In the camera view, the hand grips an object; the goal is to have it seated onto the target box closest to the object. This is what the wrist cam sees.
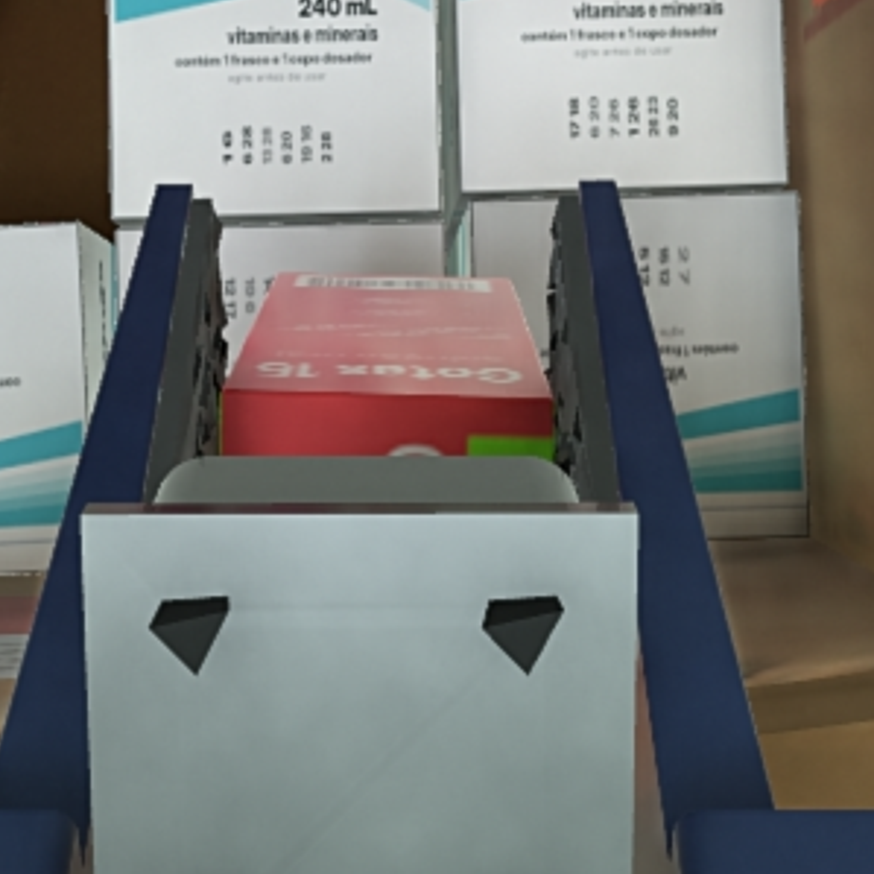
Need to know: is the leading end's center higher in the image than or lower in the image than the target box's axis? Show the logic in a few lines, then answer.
Leading end at (390, 412), target box at (283, 397)
Gap along the axis ≈ 88.4 mm
Pushed straight on, it lands at (388, 416)
Its miss has a component of 18.6 px down in the image
Scale that way ≈ 5.43 px/mm
Offset = 18.6 / 5.43 = 3.4 mm
=> Lower
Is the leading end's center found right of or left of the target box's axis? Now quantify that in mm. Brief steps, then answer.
Leading end at (390, 412), target box at (283, 397)
Gap along the axis ≈ 88.4 mm
Pushed straight on, it lands at (388, 416)
Its miss has a component of 105.0 px right
Scale that way ≈ 5.43 px/mm
Offset = 105.0 / 5.43 = 19.3 mm
=> 19.3 mm right
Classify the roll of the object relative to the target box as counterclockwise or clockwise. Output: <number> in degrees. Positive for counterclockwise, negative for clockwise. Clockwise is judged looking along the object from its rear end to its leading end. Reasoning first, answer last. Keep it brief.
Across its leading end, its midline runs from (273, 409) to (507, 415)
Matched to the target box, that would run from (273, 414) to (507, 410)
So it's rolled about 3° clockwise
=> -3
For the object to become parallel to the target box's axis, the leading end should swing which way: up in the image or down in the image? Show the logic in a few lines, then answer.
Leading end at (390, 412)
20 mm back along its center line: (388, 442)
If it were straight, that would be at (390, 411)
The difference has a component of 31.6 px down in the image
At about 7.59 px/mm, that's 31.6 / 7.59 = 4.2 mm
Its rear end leans asin(4.2 / 20) = 12° that way, so its leading end points up in the image
=> Down
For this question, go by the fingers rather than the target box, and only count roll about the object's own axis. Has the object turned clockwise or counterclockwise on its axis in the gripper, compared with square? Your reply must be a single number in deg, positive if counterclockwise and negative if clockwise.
-2
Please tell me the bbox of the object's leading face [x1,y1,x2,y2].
[271, 271, 512, 550]
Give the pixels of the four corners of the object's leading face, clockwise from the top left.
(275, 271), (512, 277), (502, 550), (271, 543)
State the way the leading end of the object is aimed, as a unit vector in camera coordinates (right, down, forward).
[0.03, -0.17, 0.99]
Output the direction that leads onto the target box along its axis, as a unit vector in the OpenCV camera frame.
[0.02, 0.04, 1.00]
